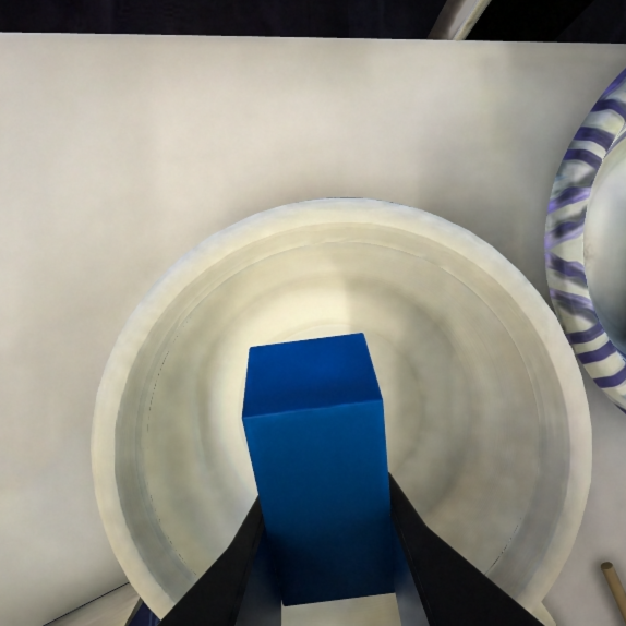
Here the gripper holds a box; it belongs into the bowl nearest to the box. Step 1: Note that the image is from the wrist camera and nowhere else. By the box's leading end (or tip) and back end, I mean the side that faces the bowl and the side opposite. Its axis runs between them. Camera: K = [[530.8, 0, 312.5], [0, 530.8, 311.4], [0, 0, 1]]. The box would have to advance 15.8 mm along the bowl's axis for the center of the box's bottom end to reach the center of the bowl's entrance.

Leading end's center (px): (319, 433)
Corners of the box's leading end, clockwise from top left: (248, 345), (363, 331), (378, 505), (282, 517)
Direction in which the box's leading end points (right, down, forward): [-0.05, -0.44, 0.90]
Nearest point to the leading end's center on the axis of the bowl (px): (348, 471)
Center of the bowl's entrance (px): (343, 453)

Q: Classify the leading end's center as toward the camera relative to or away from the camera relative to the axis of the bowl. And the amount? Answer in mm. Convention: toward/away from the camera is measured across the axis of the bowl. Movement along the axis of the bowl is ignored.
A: Toward, 12.1 mm
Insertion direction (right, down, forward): [-0.02, -0.04, 1.00]

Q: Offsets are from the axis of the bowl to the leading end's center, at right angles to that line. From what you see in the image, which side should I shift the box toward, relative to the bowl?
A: The right

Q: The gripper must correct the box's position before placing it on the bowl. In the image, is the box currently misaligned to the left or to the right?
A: To the left

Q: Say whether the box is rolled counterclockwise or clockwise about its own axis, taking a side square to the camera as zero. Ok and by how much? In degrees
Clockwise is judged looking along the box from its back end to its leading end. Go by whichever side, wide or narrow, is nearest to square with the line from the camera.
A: Counterclockwise, 2.0°

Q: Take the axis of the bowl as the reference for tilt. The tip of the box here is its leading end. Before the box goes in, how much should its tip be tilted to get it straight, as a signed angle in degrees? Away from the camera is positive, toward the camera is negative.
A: +23.9°

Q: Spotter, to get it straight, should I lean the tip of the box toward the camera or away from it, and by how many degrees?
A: Away from the camera, 23.9°
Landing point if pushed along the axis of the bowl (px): (317, 419)
